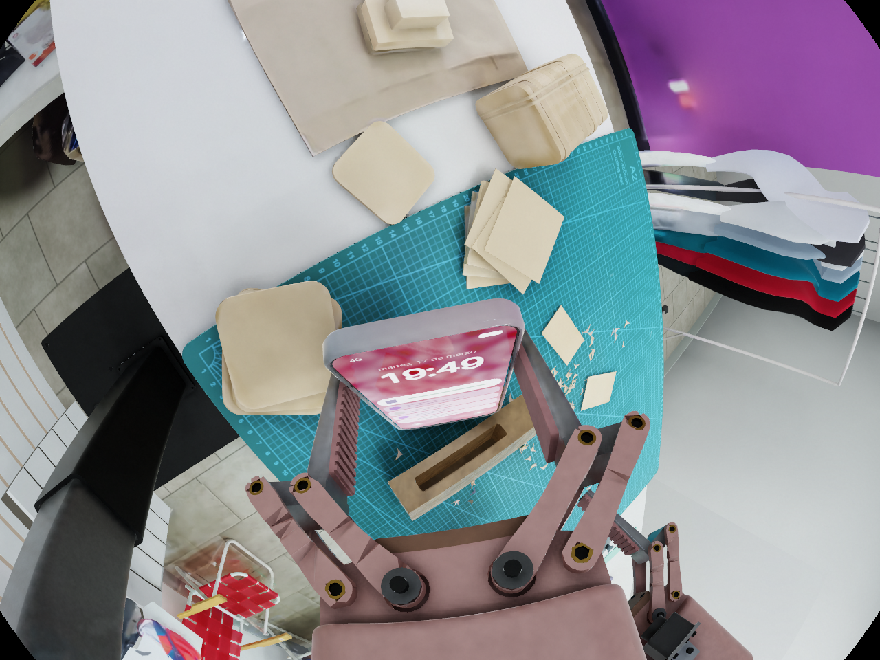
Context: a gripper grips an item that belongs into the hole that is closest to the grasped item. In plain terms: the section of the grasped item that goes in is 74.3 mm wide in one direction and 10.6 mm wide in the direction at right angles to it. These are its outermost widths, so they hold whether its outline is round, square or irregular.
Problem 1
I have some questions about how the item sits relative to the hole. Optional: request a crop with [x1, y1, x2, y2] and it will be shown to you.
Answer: [170, 180, 640, 650]
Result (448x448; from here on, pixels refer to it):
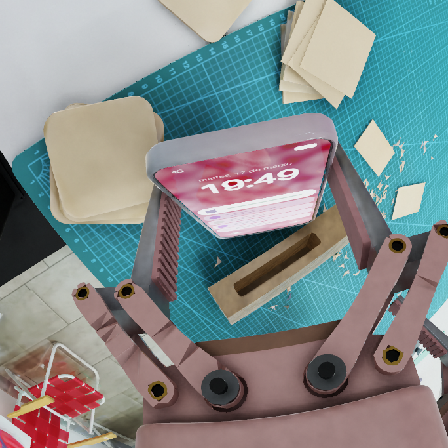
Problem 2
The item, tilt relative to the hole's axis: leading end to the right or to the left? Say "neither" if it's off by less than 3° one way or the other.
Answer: Right
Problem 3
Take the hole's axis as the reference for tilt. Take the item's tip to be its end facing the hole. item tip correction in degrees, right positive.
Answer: -4.1
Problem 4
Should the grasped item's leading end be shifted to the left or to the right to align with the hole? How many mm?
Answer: 14.4 mm right
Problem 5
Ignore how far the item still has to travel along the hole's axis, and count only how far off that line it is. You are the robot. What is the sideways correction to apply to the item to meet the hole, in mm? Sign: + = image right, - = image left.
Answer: +14.4 mm
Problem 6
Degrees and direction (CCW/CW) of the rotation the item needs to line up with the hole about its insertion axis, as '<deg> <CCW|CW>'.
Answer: 25.4 CCW
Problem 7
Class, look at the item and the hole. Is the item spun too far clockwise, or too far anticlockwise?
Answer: clockwise
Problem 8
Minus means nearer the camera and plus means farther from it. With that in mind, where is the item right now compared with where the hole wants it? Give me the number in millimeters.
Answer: +26.3 mm
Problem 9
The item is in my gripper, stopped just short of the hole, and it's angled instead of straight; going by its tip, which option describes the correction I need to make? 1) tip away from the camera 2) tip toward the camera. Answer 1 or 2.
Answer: 2
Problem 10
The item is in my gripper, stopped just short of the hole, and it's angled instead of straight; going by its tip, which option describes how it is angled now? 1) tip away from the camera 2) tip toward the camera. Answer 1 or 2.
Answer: 1
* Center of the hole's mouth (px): (278, 263)
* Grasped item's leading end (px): (265, 225)
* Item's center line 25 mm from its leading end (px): (263, 218)
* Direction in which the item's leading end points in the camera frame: [0.09, 0.43, 0.90]
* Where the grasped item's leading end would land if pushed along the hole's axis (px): (265, 229)
